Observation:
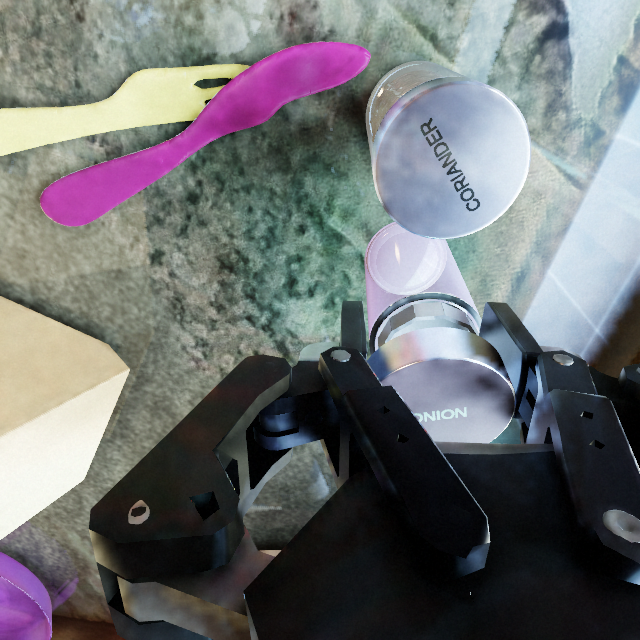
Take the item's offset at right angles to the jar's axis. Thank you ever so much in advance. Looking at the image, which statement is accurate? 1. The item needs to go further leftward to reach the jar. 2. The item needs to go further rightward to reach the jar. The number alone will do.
2
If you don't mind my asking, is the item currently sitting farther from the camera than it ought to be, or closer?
closer
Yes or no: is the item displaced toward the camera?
Yes
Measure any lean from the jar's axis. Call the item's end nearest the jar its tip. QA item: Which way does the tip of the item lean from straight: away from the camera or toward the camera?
The tip leans 6° toward the camera.
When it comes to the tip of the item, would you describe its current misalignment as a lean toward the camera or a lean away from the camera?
Toward
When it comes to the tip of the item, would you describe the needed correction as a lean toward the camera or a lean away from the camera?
Away
